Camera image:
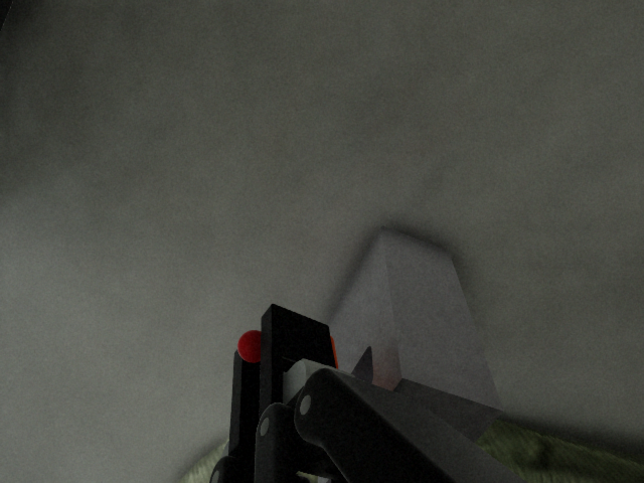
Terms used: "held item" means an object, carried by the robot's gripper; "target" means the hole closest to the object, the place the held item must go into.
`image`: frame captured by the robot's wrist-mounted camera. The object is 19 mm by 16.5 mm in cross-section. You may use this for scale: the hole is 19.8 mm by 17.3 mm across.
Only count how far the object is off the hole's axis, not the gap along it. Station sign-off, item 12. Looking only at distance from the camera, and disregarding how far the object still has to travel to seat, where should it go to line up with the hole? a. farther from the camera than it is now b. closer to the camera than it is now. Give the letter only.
b

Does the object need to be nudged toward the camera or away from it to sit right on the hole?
Toward it

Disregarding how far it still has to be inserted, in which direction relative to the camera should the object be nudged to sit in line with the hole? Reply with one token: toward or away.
toward

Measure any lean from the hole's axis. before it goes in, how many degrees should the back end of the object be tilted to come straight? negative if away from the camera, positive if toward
-14°

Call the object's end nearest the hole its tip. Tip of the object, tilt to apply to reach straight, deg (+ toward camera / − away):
14°

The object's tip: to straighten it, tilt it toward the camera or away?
Toward, by 14°.
